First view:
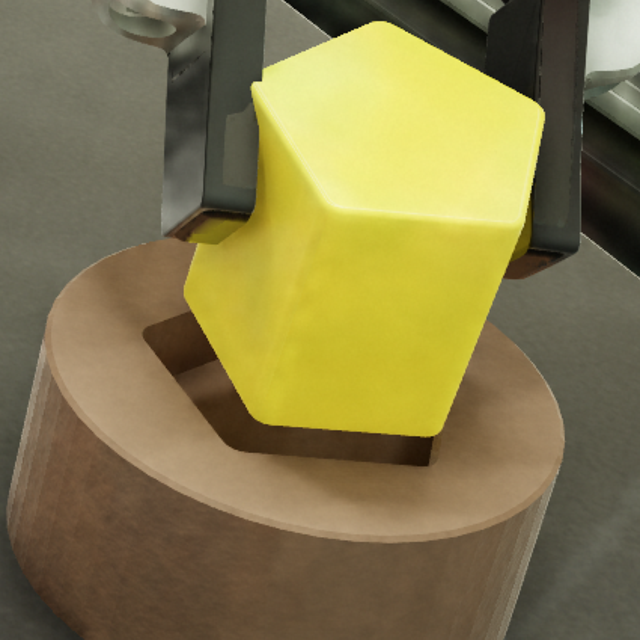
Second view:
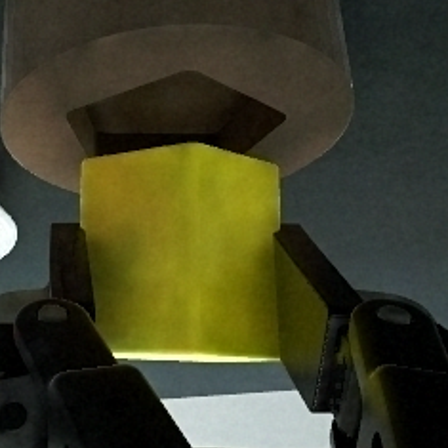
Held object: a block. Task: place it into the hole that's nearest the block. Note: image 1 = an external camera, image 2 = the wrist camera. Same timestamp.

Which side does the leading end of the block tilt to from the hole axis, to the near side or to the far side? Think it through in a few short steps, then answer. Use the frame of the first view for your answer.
If it were straight, the block would be seen about 59° from end-on
It's seen about 47° from end-on
Its back end leans 59 - 47 = 12° to the near side, so its leading end points to the far side
Answer: Far side
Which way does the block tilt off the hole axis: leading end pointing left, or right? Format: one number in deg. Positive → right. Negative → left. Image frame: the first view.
-3
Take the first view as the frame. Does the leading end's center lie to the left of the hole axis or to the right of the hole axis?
Right
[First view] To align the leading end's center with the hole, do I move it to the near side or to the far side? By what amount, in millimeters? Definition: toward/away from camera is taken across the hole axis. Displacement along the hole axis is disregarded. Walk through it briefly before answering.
The first view: leading end at (329,338), hole at (307,375)
The second view: leading end at (174,170), hole at (170,132)
Let g be the gap along the axis, d the offset away from the first view's camera, and s the offset to the right in the first view
s ≈ 1.6 mm
In the first view it looks 5.7 mm out along the axis: 0.85 g + 0.53 d = 5.7
In the second view it looks 8.0 mm out along the axis: 0.87 g - 0.43 d + 0.24 s = 8.0
Solving: g = 7.8 mm, d = -1.8 mm
Answer: 1.8 mm to the far side
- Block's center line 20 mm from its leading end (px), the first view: (367,233)
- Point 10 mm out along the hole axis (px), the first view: (323,315)
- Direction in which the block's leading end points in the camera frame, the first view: [-0.23, 0.72, 0.65]
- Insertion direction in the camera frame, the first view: [-0.21, 0.85, 0.49]
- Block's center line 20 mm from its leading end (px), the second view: (175,262)
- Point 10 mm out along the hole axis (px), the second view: (172,174)
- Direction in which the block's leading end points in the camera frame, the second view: [0.04, -0.98, 0.20]
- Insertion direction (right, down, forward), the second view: [0.03, -0.92, 0.40]
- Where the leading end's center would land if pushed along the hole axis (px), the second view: (173,138)
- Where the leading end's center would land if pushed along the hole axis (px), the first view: (316,385)
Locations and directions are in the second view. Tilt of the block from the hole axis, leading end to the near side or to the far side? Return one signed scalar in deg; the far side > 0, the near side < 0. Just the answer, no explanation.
-12
